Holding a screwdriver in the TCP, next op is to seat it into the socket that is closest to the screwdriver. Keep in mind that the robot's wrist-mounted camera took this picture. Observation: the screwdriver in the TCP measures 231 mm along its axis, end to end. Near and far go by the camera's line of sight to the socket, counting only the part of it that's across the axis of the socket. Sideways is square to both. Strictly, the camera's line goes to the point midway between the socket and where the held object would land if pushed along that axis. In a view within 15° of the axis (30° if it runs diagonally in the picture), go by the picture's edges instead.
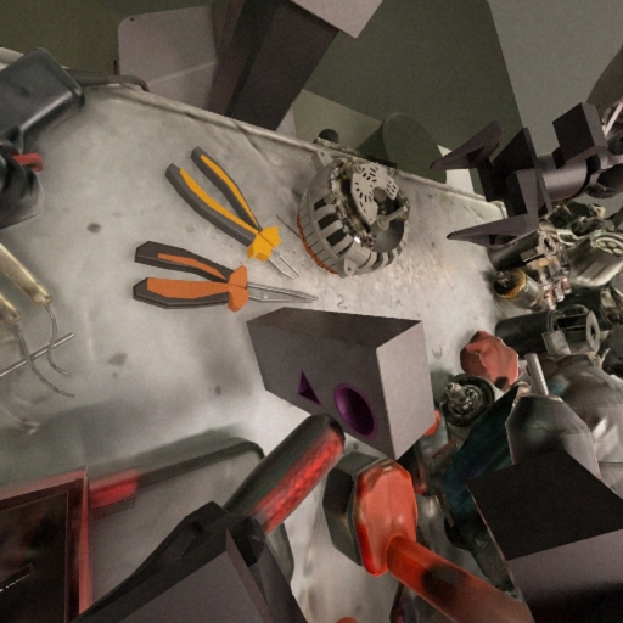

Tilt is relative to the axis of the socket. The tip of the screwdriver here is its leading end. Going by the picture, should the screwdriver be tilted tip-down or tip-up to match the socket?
tip-down

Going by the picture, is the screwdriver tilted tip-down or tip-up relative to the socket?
tip-up

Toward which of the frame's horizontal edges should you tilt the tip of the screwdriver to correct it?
Toward the bottom edge

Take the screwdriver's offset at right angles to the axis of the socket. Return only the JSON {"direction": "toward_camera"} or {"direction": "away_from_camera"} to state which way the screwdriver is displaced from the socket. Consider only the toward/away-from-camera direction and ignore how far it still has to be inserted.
{"direction": "toward_camera"}

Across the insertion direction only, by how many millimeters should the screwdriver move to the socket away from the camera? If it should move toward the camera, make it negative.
+3.0 mm

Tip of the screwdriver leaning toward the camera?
No

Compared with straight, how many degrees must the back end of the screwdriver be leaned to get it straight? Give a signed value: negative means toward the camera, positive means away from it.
+2.3°

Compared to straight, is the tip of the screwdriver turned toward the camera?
No
